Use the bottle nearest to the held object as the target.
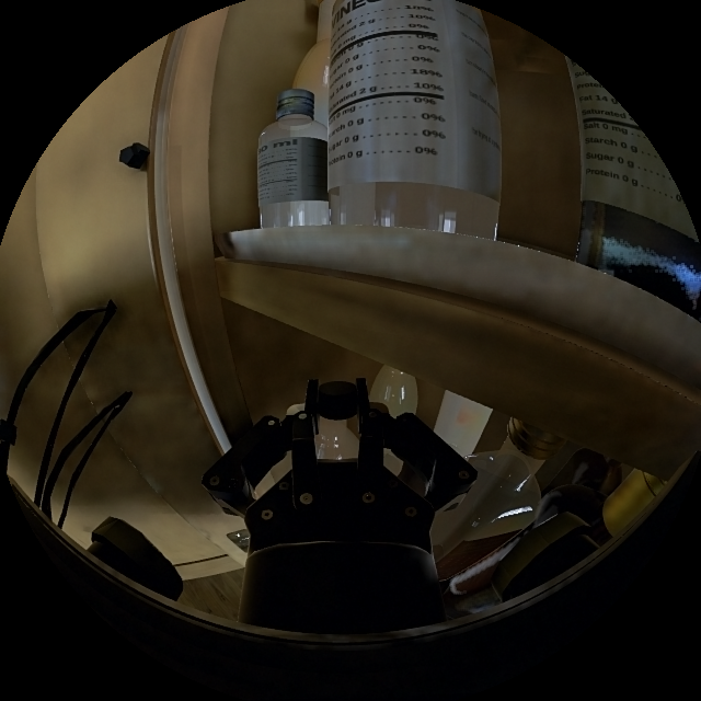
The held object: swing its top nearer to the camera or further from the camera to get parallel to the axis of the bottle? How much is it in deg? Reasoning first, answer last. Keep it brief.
Leading end at (338, 410)
10 mm back along its center line: (337, 398)
If it were straight, that would be at (337, 400)
The difference has a component of 2.5 px further from the camera
At about 0.89 px/mm, that's 2.5 / 0.89 = 2.8 mm
Its top leans asin(2.8 / 10) = 16° that way, so its leading end points nearer to the camera
Final answer: 16° nearer
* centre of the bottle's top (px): (330, 416)
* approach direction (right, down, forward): [0.00, 0.87, 0.49]
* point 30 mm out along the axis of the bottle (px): (328, 384)
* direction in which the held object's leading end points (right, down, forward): [0.02, 0.97, 0.23]
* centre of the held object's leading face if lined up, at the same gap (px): (329, 411)
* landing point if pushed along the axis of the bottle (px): (338, 415)
